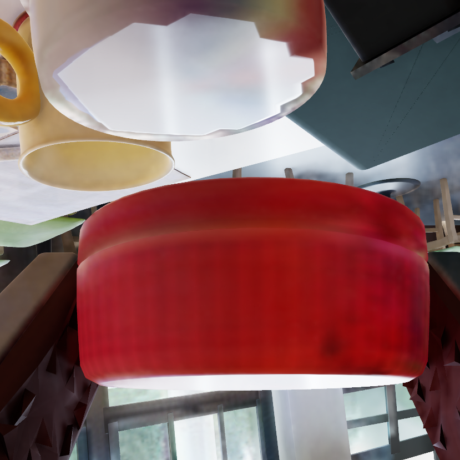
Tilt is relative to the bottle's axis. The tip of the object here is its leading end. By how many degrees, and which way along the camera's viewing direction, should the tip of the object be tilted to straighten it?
6° toward the camera

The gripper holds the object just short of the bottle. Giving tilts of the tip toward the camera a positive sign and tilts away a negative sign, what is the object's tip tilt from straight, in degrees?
-6°

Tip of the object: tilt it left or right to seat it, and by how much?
Left by 6°

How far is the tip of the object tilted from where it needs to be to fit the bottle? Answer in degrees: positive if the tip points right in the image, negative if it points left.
+6°

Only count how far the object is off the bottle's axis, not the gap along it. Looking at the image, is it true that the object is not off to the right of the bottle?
No

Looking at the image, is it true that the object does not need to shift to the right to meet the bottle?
Yes
